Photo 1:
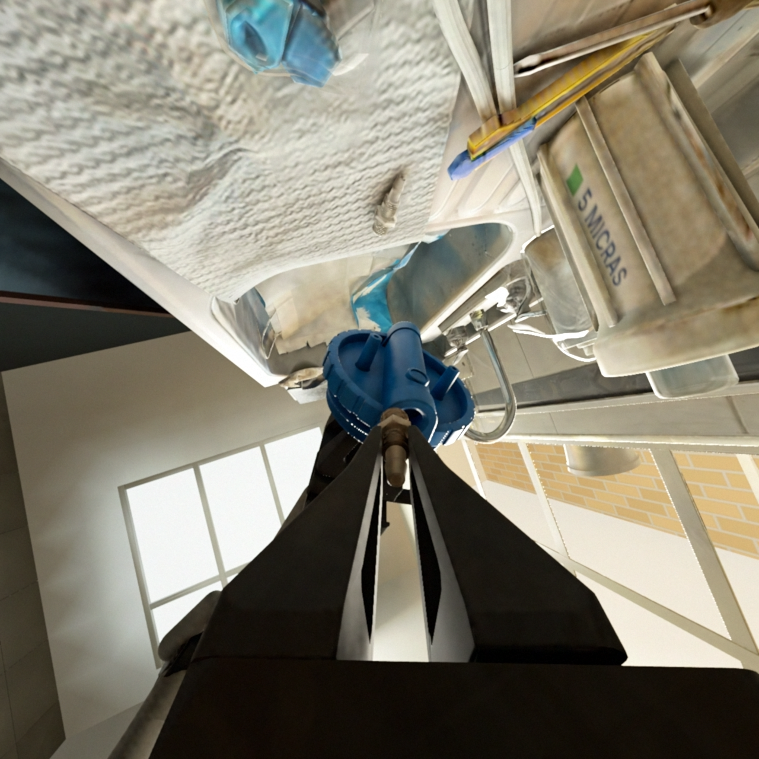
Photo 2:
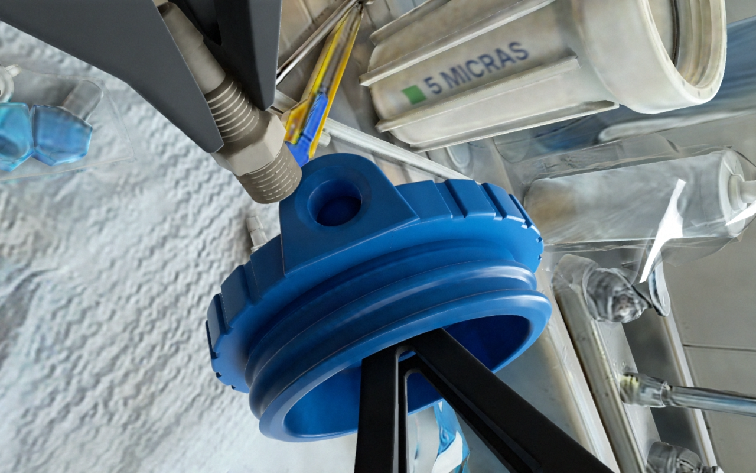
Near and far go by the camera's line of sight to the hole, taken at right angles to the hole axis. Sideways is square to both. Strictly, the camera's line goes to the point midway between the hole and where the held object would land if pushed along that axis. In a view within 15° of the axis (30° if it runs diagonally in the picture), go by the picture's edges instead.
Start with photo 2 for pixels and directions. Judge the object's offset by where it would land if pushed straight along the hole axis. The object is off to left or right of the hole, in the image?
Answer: Left
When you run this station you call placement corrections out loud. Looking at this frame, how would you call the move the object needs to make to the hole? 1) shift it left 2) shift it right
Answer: 2
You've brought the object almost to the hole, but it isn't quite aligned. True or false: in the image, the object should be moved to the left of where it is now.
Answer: False
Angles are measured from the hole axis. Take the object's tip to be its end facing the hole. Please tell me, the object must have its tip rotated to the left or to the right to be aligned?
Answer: To the left.
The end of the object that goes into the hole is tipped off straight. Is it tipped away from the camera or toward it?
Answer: toward
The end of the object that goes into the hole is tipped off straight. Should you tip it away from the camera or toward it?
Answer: away
